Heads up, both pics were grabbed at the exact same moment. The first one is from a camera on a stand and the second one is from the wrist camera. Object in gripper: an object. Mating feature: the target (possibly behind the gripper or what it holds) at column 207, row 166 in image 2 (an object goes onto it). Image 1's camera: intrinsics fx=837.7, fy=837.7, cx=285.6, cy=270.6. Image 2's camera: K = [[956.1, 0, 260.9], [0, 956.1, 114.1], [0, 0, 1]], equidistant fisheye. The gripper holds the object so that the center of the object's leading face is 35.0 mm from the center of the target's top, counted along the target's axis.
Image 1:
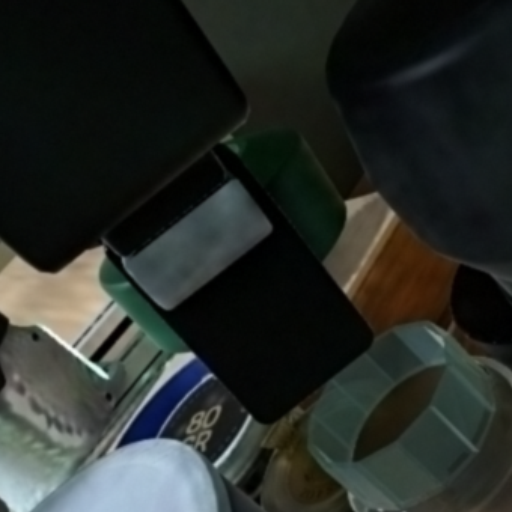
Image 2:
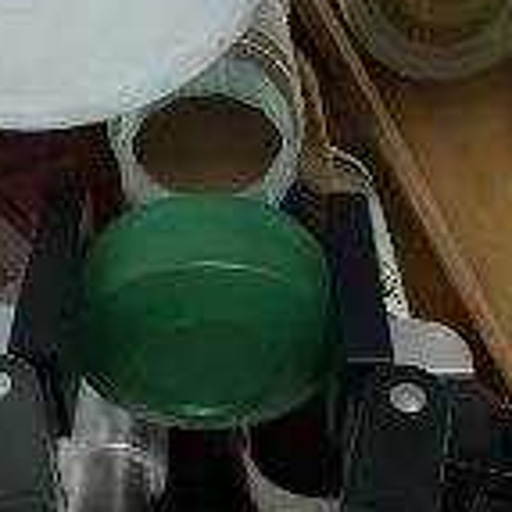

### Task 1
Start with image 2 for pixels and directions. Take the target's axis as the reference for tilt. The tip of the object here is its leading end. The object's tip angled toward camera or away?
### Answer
toward
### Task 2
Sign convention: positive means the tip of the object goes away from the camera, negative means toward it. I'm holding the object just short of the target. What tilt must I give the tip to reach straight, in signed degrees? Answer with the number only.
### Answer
7
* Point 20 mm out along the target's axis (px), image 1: [306, 323]
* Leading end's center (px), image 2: [205, 282]
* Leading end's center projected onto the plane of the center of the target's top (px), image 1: [376, 393]
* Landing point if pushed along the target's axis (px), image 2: [204, 165]
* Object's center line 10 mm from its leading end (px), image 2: [206, 330]
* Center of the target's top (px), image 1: [375, 391]
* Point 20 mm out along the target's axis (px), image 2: [208, 228]
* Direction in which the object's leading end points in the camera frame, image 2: [-0.05, -0.61, 0.79]
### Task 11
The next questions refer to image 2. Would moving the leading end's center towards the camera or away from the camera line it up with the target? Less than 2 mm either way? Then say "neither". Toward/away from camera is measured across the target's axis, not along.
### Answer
neither
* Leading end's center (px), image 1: [249, 270]
